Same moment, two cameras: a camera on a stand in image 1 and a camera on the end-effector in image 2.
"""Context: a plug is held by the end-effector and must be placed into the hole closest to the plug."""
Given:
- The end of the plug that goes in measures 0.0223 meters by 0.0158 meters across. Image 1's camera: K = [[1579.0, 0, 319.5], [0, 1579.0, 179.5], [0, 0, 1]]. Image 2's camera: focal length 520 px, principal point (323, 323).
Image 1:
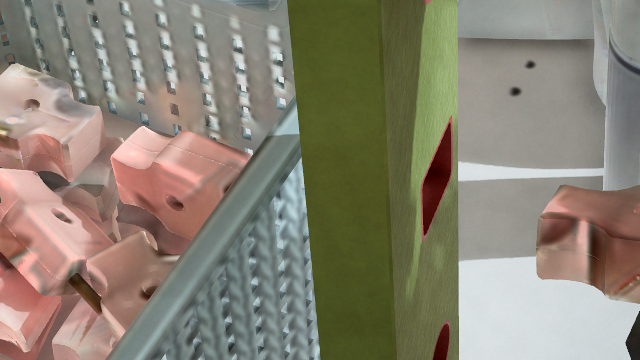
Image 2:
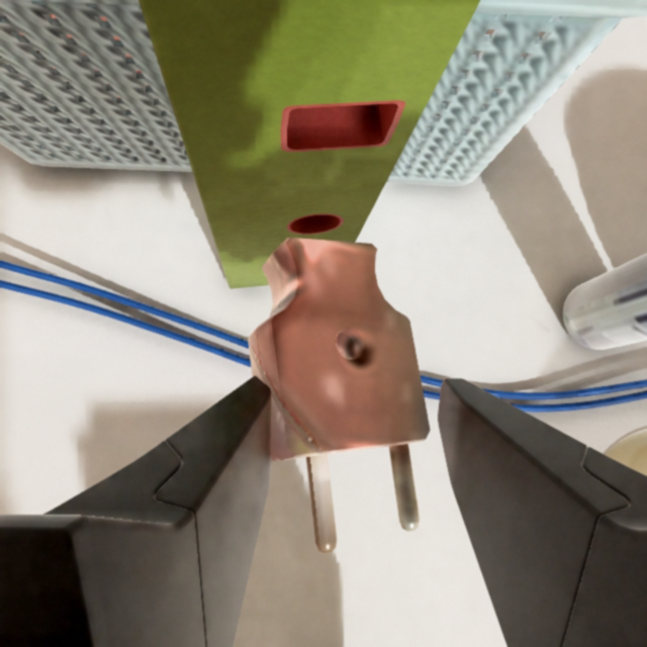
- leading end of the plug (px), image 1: (546, 230)
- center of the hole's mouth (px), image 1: (437, 179)
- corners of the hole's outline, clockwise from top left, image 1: (450, 118), (451, 173), (423, 241), (421, 185)
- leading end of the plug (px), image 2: (317, 251)
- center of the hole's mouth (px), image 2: (339, 128)
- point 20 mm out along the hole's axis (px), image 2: (351, 212)
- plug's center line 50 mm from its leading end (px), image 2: (353, 491)
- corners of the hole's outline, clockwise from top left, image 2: (288, 108), (400, 102), (382, 144), (285, 150)
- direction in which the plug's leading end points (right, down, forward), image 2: [-0.14, -0.95, 0.27]
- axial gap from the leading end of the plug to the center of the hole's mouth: 27.7 mm
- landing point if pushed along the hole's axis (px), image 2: (302, 133)
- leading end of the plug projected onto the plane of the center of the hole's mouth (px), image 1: (427, 207)

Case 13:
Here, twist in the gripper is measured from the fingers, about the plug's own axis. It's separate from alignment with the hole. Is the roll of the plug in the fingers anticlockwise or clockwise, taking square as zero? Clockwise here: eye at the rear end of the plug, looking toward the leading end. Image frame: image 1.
clockwise

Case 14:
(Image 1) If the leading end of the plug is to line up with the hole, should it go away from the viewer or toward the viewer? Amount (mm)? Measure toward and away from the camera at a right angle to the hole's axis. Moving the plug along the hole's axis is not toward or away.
away, 4.8 mm

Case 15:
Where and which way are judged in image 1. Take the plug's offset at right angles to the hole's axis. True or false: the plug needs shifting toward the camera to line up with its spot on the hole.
False

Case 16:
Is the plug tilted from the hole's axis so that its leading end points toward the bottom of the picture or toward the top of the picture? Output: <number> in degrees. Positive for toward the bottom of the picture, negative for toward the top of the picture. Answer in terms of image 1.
5

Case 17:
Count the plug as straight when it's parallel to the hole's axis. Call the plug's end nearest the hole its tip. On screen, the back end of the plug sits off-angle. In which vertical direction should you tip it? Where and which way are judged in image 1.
Down

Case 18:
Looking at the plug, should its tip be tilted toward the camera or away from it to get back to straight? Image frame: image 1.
toward

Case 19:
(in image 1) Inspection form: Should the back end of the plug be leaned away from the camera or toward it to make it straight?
The back end should be leaned 5° away from the camera.

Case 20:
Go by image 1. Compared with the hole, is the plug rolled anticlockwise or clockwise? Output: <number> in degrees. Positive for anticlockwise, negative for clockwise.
-20
